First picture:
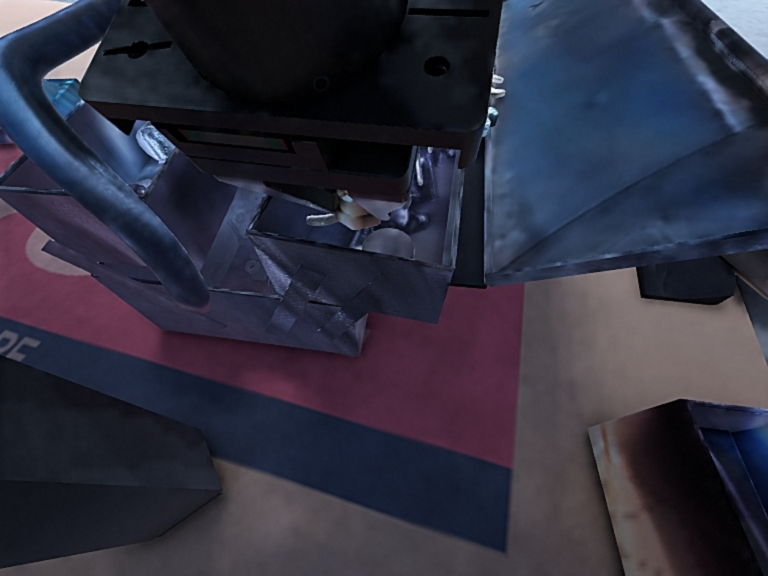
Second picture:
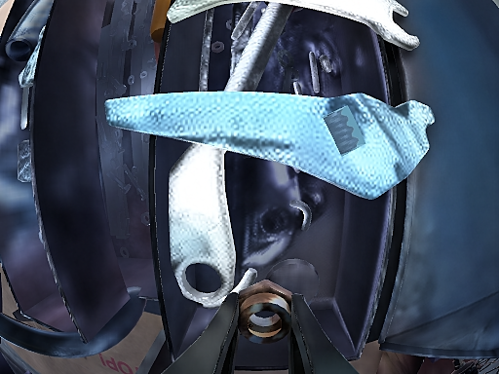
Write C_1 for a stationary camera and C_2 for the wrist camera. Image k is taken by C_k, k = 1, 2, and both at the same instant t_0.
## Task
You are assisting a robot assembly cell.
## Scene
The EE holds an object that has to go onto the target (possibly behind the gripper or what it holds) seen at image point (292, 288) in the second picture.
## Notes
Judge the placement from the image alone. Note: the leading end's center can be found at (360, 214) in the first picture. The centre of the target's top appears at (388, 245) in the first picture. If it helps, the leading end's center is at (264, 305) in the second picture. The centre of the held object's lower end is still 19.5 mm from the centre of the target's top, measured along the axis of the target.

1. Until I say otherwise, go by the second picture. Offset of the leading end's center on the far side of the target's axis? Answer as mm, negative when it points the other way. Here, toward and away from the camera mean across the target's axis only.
-6
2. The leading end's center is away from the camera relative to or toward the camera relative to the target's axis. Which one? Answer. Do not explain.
Toward
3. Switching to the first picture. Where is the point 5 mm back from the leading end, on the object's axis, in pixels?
(360, 206)
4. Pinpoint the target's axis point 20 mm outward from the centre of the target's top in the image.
(388, 221)
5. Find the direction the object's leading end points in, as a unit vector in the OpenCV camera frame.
[0.02, 0.61, 0.79]
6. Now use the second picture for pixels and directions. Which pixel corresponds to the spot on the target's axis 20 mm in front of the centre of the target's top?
(298, 308)
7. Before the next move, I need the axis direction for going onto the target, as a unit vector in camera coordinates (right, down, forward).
[0.03, -0.08, 1.00]
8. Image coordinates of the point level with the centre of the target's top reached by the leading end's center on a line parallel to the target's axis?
(263, 284)
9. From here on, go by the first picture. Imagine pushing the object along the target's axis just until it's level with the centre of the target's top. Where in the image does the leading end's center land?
(362, 238)
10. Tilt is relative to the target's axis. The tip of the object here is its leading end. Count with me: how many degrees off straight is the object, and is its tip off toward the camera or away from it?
5 degrees, toward the camera.
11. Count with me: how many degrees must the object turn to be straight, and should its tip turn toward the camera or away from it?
5 degrees, away from the camera.
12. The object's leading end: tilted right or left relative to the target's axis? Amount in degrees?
1° right
